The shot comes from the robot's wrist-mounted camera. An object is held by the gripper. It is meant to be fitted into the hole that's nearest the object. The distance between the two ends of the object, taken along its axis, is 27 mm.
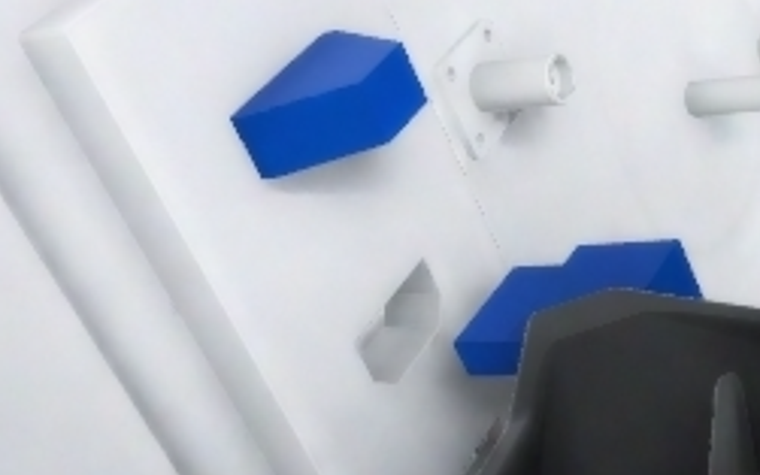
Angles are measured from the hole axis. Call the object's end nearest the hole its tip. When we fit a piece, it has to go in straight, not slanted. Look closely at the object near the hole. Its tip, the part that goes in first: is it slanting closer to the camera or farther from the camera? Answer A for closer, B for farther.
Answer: B
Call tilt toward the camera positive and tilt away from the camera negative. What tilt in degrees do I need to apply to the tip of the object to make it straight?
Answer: +3°
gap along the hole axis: 11.6 mm
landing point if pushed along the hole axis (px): (429,327)
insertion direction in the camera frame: [-0.82, 0.08, 0.57]
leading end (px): (496,328)
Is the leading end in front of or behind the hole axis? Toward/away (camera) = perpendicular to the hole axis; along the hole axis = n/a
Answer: behind
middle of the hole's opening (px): (405,327)
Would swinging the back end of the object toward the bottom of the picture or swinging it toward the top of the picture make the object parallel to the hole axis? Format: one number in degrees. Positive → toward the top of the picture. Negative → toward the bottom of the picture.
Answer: -1
